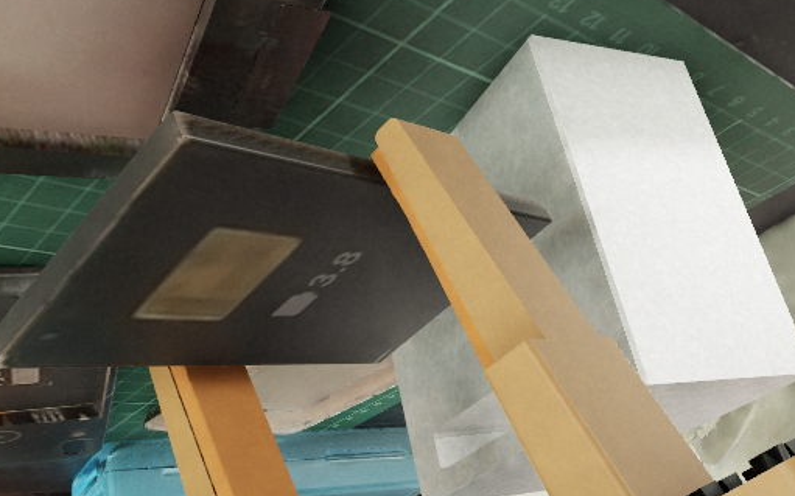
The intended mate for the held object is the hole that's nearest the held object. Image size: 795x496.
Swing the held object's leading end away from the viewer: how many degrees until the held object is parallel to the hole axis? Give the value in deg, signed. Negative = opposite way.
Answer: -22
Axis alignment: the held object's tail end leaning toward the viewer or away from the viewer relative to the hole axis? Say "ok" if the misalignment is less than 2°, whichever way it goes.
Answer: toward
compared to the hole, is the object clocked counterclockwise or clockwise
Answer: counterclockwise
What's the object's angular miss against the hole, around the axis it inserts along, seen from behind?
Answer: 9 degrees counterclockwise
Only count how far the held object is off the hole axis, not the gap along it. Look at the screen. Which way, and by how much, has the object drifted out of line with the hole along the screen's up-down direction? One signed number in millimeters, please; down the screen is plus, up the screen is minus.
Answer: -25 mm
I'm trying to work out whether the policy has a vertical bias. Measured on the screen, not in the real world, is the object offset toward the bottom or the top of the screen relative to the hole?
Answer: Top
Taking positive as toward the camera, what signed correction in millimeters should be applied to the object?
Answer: -16 mm
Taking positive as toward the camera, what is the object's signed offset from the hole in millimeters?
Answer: +16 mm
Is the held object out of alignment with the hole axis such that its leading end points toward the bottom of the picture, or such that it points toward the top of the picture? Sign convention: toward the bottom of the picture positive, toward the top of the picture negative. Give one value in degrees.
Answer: 1
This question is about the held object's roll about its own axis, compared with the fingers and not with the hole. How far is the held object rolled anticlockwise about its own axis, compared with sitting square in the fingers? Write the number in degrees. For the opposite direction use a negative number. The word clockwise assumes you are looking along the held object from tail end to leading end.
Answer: 0
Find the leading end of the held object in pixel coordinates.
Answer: [457, 288]
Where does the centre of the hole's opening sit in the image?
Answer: [493, 415]
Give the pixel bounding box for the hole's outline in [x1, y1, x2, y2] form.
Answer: [432, 346, 571, 471]
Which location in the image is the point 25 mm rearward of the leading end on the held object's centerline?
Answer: [365, 279]
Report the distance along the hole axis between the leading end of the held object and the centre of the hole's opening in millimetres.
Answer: 17 mm
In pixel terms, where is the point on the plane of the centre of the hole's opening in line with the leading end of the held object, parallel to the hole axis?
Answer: [533, 288]
